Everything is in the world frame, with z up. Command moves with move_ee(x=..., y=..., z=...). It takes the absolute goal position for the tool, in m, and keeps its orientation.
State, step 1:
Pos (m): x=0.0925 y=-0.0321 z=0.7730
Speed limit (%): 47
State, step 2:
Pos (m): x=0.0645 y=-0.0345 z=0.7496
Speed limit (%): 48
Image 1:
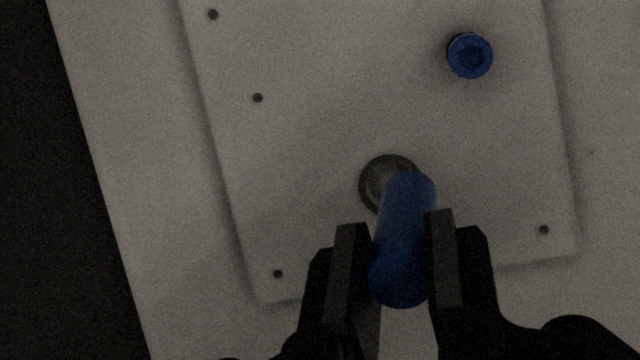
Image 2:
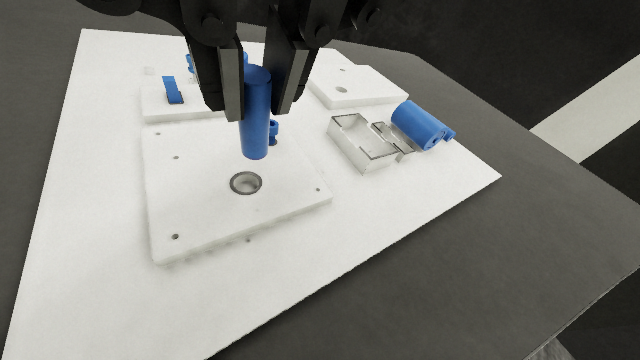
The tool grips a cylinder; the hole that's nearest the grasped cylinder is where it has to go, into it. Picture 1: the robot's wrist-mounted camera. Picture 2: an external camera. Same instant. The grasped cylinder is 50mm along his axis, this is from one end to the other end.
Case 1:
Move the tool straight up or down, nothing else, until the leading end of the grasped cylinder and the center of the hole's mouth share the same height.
move_ee(x=0.0645, y=-0.0345, z=0.7241)

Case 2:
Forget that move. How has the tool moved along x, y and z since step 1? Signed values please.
x=-0.0280 y=-0.0024 z=-0.0234
